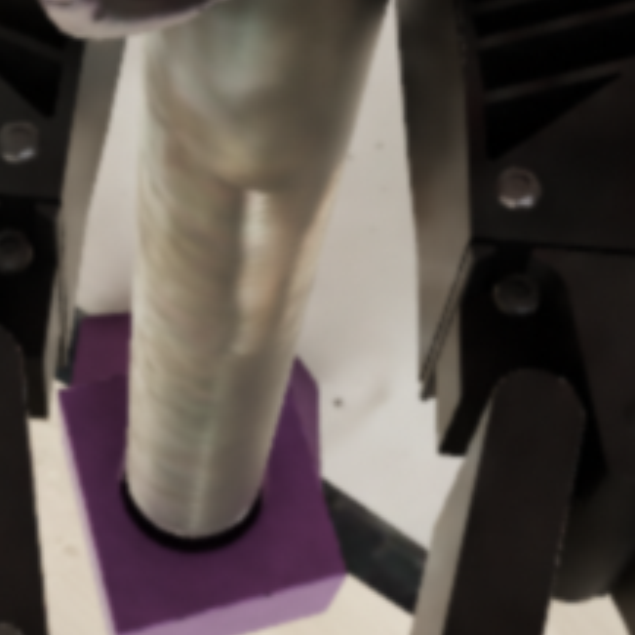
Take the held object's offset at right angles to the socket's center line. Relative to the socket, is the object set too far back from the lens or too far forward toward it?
Too far forward toward the lens, 2 mm.

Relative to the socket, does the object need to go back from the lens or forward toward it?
Back from the lens, 2 mm.

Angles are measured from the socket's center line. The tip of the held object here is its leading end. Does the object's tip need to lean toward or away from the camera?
It needs to lean away from the camera.
